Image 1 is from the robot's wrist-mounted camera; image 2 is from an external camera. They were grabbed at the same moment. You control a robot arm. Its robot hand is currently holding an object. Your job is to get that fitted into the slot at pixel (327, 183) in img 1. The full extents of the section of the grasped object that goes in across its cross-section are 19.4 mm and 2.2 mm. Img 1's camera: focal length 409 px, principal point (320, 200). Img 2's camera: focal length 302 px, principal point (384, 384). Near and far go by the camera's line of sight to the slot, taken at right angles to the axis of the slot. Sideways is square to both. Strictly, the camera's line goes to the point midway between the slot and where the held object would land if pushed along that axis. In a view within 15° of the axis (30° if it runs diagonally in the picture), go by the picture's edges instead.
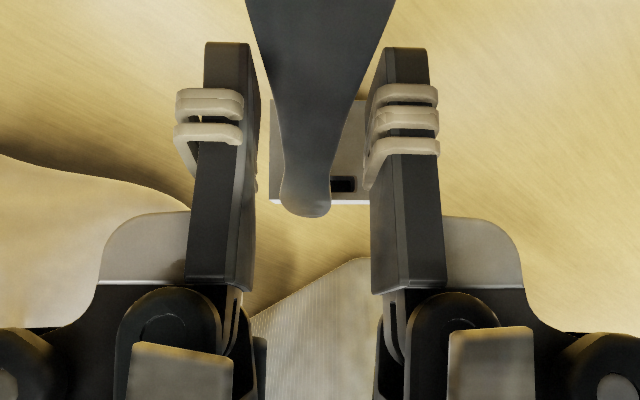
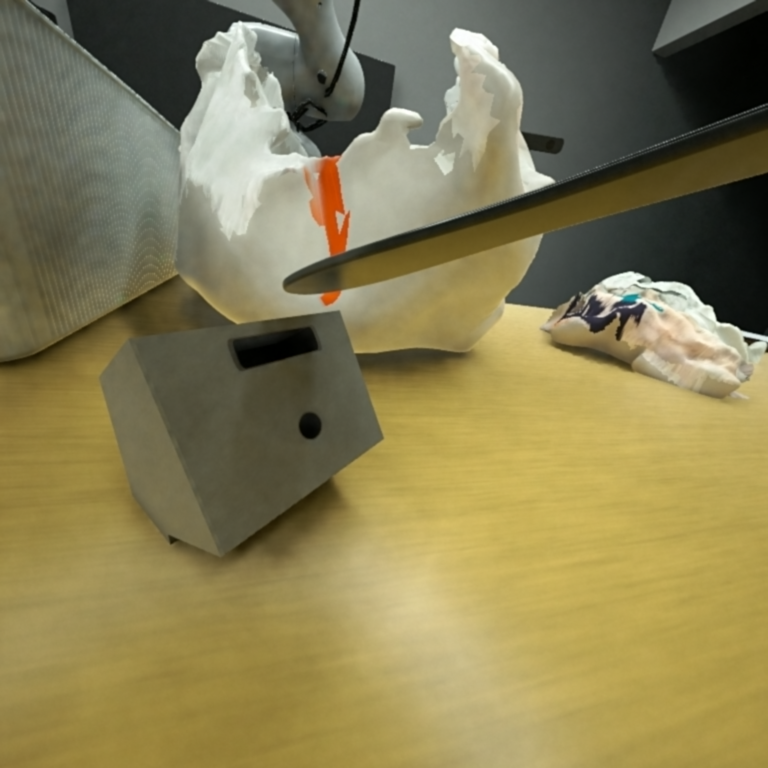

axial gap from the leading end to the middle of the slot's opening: 0.5 mm
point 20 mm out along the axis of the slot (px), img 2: (329, 321)
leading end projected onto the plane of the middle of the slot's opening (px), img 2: (292, 291)
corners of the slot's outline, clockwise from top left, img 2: (230, 340), (311, 326), (319, 349), (242, 369)
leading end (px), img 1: (305, 215)
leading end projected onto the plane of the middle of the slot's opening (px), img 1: (305, 215)
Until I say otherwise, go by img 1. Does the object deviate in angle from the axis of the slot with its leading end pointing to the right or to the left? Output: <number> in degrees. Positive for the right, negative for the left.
-1
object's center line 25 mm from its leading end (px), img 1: (306, 201)
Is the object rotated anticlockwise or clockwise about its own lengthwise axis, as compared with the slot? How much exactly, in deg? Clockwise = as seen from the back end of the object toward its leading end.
9° clockwise
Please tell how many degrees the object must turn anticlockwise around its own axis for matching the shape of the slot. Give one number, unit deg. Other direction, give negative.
9
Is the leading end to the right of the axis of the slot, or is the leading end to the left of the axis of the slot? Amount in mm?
10.0 mm left
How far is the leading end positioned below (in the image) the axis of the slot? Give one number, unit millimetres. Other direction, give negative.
14.0
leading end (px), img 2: (293, 290)
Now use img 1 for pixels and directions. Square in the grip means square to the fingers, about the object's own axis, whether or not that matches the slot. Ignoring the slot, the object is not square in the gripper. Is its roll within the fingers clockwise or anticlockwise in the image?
Clockwise
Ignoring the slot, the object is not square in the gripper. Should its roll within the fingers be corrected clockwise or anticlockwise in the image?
Anticlockwise
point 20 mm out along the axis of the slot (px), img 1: (329, 178)
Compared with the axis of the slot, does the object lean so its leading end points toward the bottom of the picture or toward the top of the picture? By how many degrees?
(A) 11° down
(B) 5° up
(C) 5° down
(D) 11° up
A
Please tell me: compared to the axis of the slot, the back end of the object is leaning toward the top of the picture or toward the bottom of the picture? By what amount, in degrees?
11° up
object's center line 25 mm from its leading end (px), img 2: (358, 270)
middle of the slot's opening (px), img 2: (280, 345)
